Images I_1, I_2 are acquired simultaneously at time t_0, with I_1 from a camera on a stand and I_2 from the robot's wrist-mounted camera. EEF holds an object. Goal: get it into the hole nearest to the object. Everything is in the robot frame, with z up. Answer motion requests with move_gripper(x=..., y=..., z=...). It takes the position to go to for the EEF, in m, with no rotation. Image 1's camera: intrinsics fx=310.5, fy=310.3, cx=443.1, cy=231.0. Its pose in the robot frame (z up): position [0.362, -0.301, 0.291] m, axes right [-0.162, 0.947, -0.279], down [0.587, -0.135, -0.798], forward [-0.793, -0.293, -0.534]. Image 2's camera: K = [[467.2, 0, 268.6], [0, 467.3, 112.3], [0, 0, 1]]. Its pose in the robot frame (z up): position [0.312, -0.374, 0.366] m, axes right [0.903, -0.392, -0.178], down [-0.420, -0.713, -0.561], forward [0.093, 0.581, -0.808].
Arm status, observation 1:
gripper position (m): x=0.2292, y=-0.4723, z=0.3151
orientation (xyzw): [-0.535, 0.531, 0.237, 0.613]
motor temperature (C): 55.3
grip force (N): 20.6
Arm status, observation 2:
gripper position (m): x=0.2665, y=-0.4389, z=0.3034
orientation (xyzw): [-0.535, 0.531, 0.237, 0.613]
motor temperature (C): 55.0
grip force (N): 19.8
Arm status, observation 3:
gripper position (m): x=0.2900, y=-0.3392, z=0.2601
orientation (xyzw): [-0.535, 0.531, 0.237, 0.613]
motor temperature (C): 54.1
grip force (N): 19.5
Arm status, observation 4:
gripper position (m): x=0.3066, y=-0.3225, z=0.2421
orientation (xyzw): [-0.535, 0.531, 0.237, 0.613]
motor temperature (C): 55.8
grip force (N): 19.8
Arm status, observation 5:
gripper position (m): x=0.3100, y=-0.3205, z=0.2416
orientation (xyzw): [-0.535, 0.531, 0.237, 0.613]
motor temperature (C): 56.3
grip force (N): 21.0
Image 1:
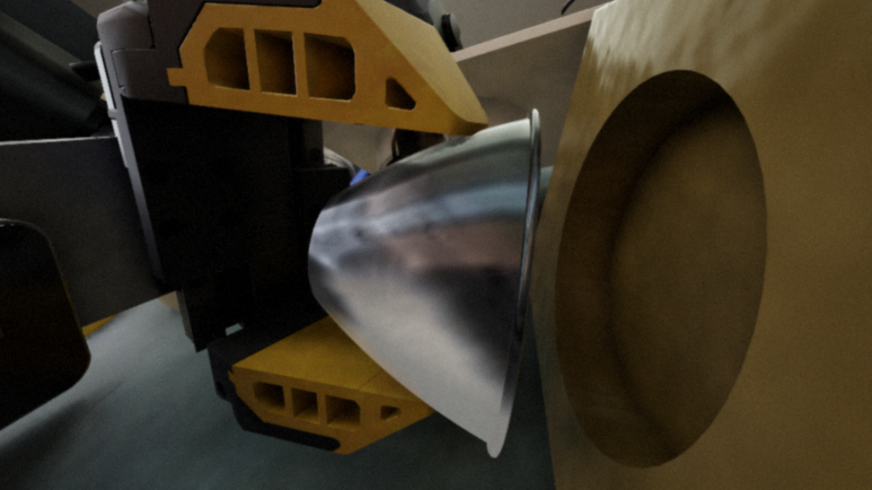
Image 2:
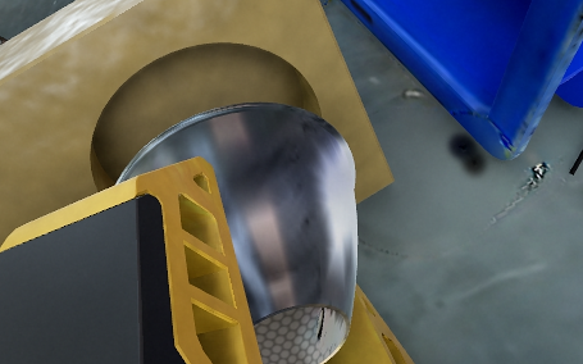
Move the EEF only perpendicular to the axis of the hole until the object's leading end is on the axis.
move_gripper(x=0.3099, y=-0.3176, z=0.2495)
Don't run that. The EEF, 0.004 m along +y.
move_gripper(x=0.3100, y=-0.3165, z=0.2416)
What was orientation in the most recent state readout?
[-0.535, 0.531, 0.237, 0.613]
